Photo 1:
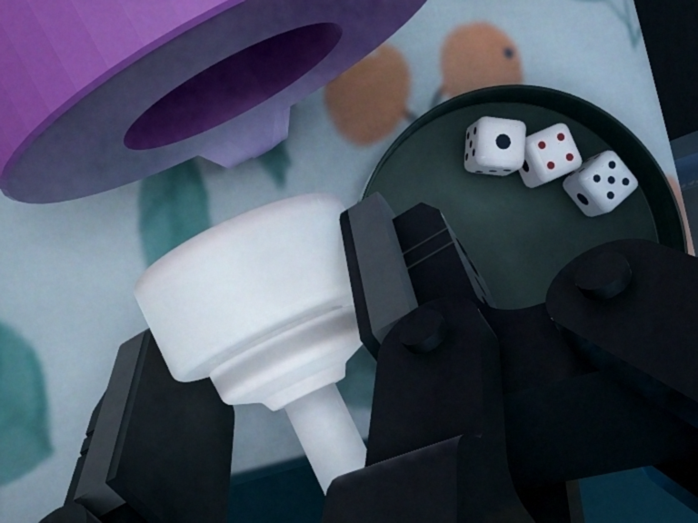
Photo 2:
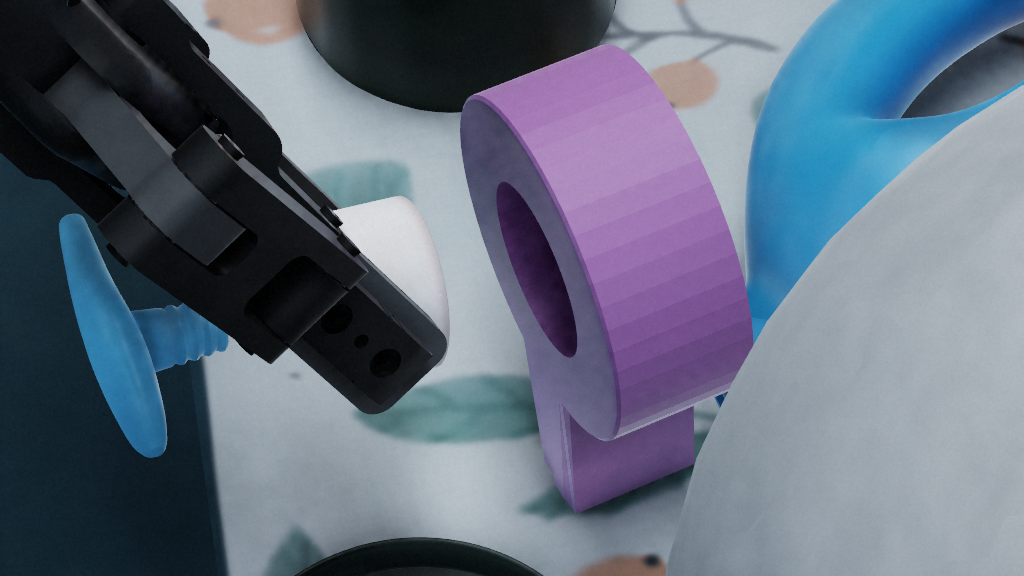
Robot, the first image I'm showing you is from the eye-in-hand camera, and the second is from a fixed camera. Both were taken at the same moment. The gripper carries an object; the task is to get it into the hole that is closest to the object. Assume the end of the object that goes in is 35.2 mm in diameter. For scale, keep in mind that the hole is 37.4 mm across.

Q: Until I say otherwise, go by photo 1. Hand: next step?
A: Swing the object's rear end 2.7 deg right and 10.5 deg to the far side, pivoting on its leading end. Move the object 11.2 mm right and 3.7 mm to the near side. Then push it straight in.
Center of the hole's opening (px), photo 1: (235, 89)
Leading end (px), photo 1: (238, 246)
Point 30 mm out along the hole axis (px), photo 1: (329, 261)
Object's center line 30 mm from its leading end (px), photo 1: (322, 420)
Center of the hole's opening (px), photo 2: (536, 269)
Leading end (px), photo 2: (418, 281)
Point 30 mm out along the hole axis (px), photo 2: (398, 325)
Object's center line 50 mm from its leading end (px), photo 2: (179, 335)
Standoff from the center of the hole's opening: 21.1 mm
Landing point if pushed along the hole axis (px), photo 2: (513, 243)
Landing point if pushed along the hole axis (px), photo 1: (173, 128)
